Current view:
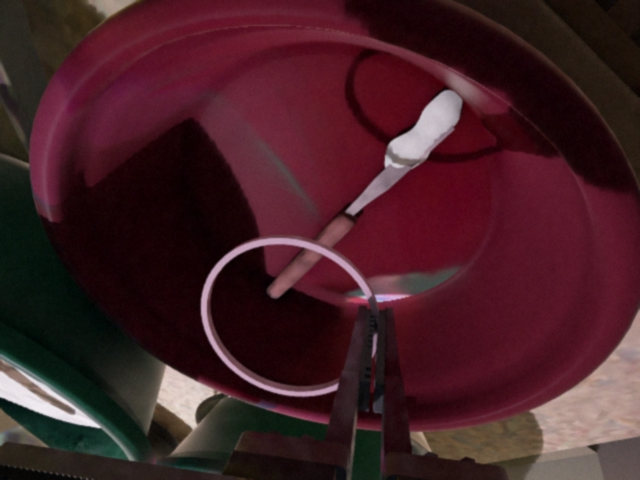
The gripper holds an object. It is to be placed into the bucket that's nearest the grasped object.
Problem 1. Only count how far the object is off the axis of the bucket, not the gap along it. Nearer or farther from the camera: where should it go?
farther

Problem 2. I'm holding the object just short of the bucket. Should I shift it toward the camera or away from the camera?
I should shift it away from the camera.

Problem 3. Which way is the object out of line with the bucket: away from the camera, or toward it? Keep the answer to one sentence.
It is out of line toward the camera.

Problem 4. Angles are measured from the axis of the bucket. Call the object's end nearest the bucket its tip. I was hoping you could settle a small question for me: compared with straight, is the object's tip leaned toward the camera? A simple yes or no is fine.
No
